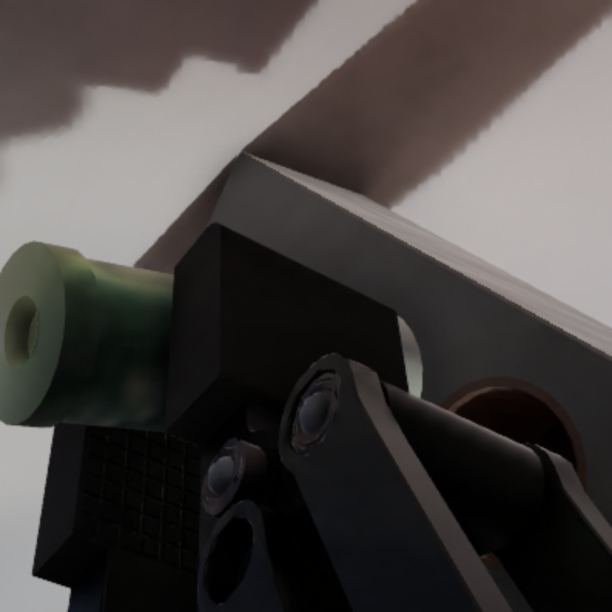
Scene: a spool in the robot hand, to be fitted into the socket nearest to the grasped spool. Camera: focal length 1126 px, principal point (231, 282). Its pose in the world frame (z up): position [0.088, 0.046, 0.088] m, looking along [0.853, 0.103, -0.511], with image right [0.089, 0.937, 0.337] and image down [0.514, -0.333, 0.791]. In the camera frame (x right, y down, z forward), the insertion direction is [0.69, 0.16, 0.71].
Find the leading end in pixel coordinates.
(368, 381)

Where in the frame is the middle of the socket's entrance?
(497, 472)

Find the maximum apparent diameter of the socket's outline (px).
175 px

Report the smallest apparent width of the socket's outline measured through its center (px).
152 px

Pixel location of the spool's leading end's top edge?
(376, 307)

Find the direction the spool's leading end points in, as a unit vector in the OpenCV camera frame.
[0.80, 0.15, 0.58]

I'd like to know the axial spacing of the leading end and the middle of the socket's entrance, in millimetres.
12 mm

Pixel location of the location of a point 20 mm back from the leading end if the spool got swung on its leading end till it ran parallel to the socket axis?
(231, 358)

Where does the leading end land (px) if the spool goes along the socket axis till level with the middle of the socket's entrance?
(433, 392)

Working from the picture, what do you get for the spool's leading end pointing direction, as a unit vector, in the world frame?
[0.64, 0.76, 0.10]

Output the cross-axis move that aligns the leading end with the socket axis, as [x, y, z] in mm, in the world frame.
[-1.5, 1.7, 11.1]

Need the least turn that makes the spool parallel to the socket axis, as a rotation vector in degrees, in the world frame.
[-4, 4, -8]

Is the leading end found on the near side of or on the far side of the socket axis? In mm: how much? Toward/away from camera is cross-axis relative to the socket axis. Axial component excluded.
Far side, 9 mm

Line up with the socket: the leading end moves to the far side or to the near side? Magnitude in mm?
Near side, 9 mm

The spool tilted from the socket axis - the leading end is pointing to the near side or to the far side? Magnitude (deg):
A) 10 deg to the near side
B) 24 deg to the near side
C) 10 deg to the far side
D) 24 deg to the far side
A

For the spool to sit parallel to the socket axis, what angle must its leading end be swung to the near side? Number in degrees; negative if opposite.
-10

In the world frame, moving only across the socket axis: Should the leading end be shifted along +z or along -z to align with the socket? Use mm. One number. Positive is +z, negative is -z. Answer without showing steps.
11

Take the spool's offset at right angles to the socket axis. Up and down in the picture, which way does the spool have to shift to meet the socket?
Down

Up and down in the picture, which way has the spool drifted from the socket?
Up

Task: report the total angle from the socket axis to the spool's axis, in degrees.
10 deg
